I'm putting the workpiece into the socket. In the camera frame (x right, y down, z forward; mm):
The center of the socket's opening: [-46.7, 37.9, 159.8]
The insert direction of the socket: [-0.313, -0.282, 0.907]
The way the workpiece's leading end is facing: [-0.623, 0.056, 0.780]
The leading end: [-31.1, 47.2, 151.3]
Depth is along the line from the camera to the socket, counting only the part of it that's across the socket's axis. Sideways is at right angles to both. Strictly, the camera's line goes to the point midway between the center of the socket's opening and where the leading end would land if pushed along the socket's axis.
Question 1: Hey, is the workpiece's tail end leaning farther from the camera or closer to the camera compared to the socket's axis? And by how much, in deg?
closer, 16.4 degrees
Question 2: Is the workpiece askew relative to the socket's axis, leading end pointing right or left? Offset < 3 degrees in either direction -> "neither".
left
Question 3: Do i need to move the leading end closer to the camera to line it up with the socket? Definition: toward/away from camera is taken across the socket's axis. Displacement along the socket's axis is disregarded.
yes
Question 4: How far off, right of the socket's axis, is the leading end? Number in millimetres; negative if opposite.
+11.0
